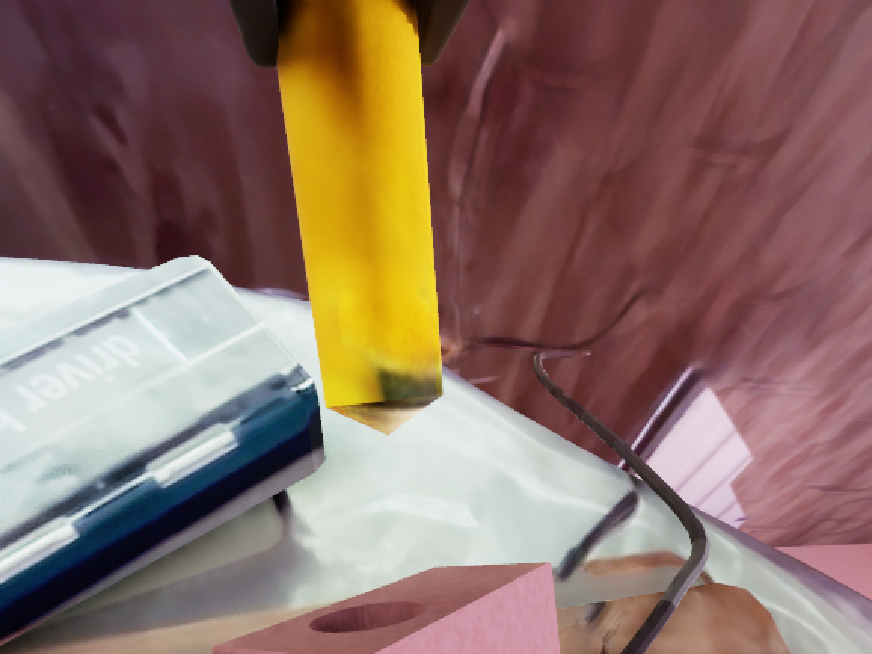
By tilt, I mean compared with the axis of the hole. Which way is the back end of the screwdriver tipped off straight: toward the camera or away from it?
The back end is tipped toward the camera.

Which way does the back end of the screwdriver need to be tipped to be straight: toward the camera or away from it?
The back end needs to be tipped away from the camera.

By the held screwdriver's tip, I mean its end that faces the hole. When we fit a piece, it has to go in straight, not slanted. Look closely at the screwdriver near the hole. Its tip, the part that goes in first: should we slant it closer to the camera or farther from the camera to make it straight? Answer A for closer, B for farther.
A

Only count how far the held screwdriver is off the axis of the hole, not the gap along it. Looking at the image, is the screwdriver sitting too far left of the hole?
No
